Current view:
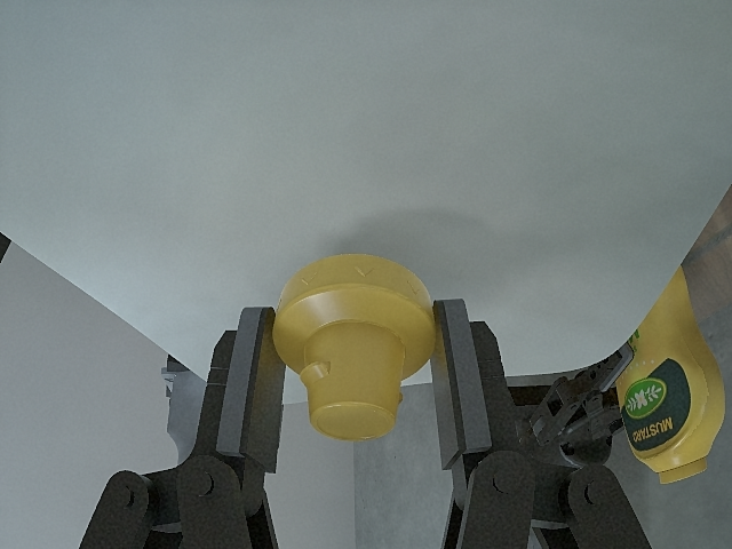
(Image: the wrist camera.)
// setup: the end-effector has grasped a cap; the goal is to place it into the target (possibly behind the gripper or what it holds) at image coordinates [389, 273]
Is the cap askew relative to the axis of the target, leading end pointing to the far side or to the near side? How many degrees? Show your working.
If it were straight, the cap would be seen about 62° from end-on
It's seen about 46° from end-on
Its rear end leans 62 - 46 = 16° to the near side, so its leading end points to the far side
So: far side, 16°
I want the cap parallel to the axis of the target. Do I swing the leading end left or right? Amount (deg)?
0°
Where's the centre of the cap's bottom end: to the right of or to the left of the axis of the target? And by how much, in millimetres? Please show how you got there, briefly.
Leading end at (355, 314), target at (389, 273)
Gap along the axis ≈ 11.7 mm
Pushed straight in, it lands at (354, 278)
Its miss has a component of 34.4 px left
Scale that way ≈ 3.58 px/mm
Offset = 34.4 / 3.58 = 9.6 mm
So: left, 9.6 mm
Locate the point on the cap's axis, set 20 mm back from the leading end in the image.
(353, 377)
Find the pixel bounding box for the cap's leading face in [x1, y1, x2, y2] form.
[279, 253, 431, 360]
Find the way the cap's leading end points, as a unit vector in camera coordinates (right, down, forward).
[0.00, -0.64, 0.77]
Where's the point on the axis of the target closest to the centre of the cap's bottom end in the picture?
(391, 310)
